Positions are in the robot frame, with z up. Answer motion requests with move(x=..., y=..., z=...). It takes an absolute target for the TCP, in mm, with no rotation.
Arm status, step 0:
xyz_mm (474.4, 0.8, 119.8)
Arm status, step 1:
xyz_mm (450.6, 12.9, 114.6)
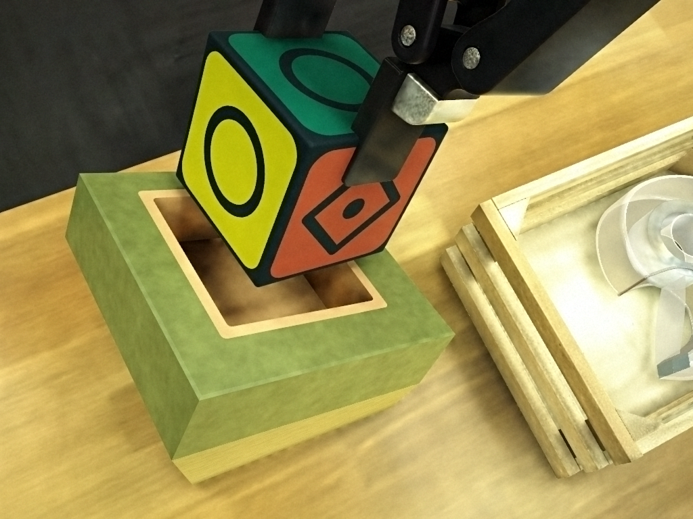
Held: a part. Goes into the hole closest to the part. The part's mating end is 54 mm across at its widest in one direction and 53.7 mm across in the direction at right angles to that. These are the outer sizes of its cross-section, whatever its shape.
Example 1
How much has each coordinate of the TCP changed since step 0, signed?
(-23.8, 12.1, -5.2)

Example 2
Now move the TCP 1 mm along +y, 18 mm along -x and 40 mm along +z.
move(x=432.6, y=13.9, z=154.6)
